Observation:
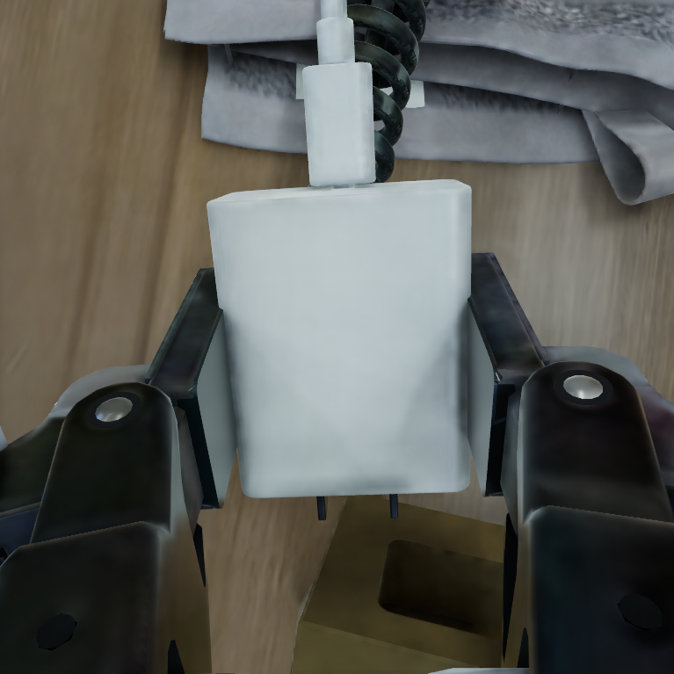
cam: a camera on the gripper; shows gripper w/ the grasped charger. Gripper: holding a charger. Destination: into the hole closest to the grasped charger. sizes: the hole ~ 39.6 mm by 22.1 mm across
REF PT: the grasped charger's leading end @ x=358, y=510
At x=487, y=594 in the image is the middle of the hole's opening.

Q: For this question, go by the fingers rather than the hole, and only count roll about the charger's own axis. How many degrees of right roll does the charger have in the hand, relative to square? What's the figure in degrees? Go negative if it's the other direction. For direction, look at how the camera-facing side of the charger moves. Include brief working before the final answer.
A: Across its leading end, its midline runs from x=319, y=511 to x=397, y=509
Square in the fingers, that would run from x=319, y=512 to x=397, y=508
So it's rolled about 1° left
Answer: -1

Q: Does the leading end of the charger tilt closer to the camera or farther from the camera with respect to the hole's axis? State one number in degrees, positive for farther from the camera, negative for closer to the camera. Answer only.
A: +3

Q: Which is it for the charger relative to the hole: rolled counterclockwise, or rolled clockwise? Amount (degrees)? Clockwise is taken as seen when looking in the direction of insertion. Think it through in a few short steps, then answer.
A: Across its leading end, its midline runs from x=319, y=511 to x=397, y=509
Matched to the hole, that would run from x=320, y=508 to x=397, y=512
So it's rolled about 9° counterclockwise
Answer: Counterclockwise, 9°

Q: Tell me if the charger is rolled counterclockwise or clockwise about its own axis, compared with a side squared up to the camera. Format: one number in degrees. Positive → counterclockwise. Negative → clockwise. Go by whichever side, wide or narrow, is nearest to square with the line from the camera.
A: -3

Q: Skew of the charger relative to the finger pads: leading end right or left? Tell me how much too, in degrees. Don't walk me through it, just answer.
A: Right, 1°

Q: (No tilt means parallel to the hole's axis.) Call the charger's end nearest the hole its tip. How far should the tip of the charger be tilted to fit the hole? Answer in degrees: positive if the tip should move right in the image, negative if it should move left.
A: -11°

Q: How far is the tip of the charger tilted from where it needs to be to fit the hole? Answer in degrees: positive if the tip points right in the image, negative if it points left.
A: +11°
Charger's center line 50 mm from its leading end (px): x=341, y=229
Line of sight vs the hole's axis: 54°
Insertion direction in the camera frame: [-0.13, 0.95, 0.29]
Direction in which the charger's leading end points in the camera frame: [0.06, 0.95, 0.29]
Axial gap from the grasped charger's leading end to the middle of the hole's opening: 14.1 mm
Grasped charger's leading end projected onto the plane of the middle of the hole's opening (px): x=347, y=576
